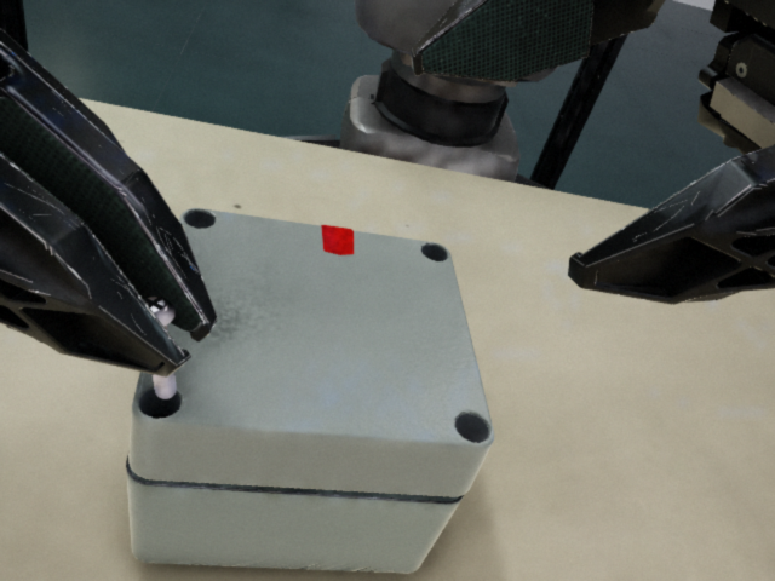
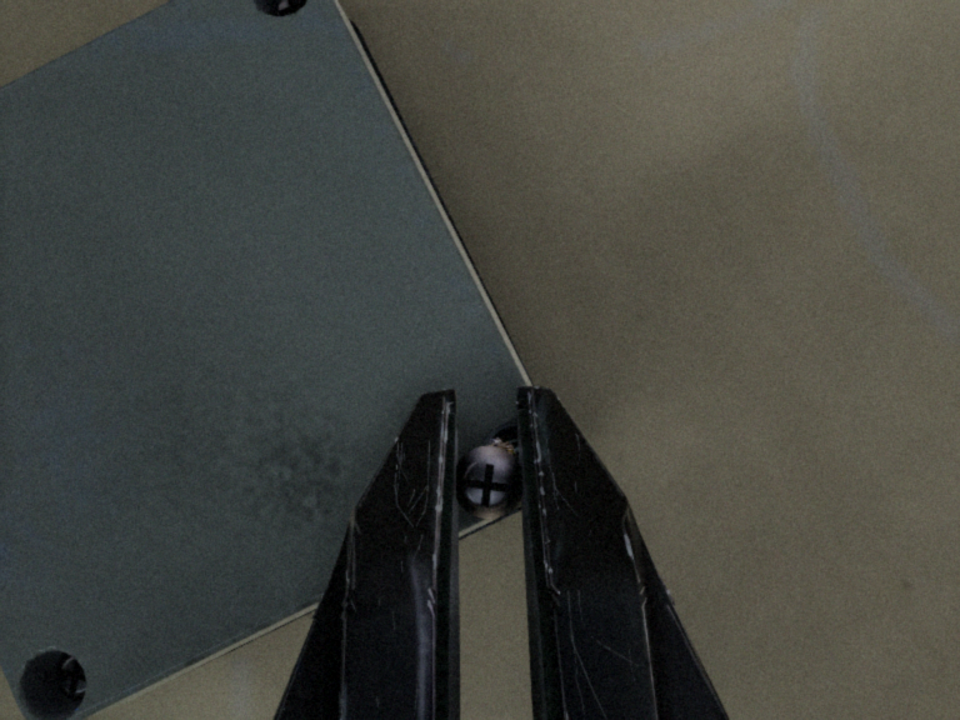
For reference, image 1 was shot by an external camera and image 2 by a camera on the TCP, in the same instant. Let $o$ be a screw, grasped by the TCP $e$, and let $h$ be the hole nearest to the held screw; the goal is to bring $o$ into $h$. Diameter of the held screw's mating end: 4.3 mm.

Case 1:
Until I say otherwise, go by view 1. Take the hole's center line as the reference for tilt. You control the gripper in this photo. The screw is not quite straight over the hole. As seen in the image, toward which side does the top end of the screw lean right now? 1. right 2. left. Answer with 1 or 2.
2
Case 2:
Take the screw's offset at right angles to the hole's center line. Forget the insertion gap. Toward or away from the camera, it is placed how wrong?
Too far away from the camera
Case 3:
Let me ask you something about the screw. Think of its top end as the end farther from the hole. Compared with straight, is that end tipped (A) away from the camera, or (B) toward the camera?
A
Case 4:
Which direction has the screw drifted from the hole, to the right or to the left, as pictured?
It has drifted to the right.
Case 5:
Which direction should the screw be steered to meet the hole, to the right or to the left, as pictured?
It should be steered to the left.
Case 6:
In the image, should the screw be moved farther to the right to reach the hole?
No
